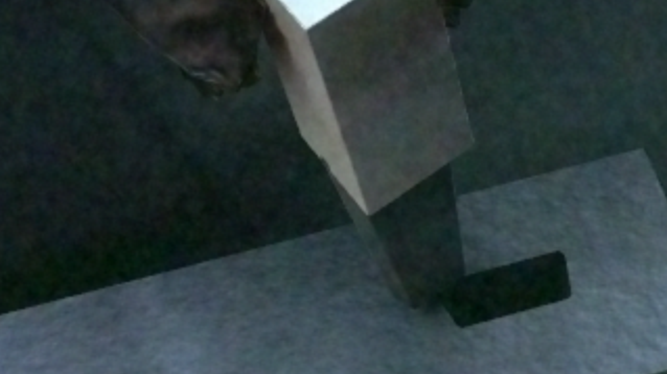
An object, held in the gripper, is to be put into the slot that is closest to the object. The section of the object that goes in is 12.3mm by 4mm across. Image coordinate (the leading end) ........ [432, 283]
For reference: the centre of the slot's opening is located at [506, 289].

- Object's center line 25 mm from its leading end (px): [398, 174]
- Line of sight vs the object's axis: 28°
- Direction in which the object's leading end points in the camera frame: [0.04, 0.50, 0.87]
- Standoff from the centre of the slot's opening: 2.1 mm
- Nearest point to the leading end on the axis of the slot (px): [506, 278]
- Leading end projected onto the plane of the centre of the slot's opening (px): [433, 294]

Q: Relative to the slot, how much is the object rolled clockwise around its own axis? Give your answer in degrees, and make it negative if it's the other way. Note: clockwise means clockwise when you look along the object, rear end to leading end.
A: -18

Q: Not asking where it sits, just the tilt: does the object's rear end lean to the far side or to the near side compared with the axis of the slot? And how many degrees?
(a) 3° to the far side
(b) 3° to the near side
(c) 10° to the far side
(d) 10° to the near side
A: d

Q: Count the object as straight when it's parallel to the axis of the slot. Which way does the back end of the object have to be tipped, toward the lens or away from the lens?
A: Away from the lens

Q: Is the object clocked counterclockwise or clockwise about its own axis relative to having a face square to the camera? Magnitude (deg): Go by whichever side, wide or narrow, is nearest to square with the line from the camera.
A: 20° counterclockwise
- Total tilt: 11°
